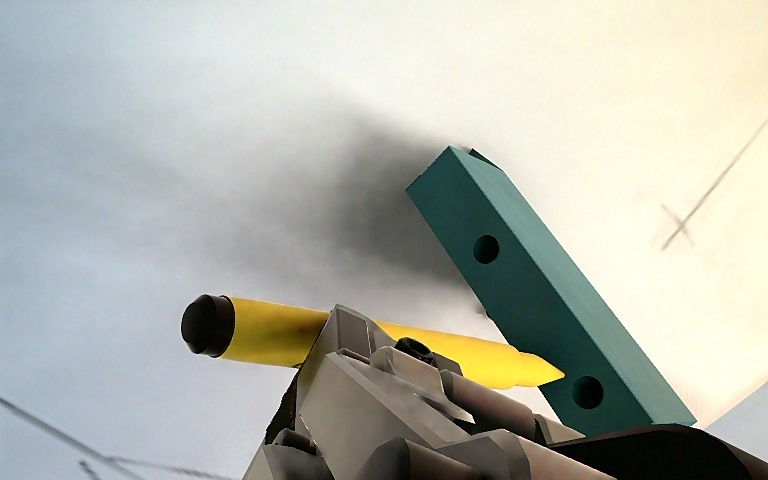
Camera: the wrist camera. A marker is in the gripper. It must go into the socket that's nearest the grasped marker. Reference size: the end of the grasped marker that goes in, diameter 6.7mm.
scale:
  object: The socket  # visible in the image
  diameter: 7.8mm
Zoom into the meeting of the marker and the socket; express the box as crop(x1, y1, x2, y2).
crop(440, 290, 620, 470)
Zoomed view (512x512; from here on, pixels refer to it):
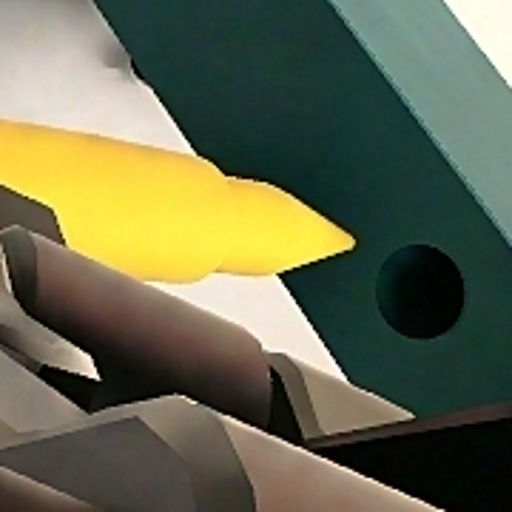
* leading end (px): x=352, y=242
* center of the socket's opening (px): x=419, y=291
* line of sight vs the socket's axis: 23 degrees
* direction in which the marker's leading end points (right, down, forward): [0.74, 0.19, 0.65]
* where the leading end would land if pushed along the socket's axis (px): x=364, y=243
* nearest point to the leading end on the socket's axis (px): x=407, y=291

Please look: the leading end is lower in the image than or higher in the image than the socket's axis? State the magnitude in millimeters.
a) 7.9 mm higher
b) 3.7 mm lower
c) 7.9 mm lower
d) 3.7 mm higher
d

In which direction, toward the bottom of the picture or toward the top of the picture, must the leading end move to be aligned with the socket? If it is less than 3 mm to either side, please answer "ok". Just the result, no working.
down

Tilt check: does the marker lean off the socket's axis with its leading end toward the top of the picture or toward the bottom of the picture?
down

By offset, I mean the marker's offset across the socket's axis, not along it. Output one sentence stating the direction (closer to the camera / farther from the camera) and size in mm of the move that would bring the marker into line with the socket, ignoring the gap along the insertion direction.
Move it 5.0 mm closer to the camera.

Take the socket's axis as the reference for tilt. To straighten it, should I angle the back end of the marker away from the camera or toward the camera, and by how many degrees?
Toward the camera, 11 degrees

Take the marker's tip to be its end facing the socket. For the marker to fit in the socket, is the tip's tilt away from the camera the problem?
No
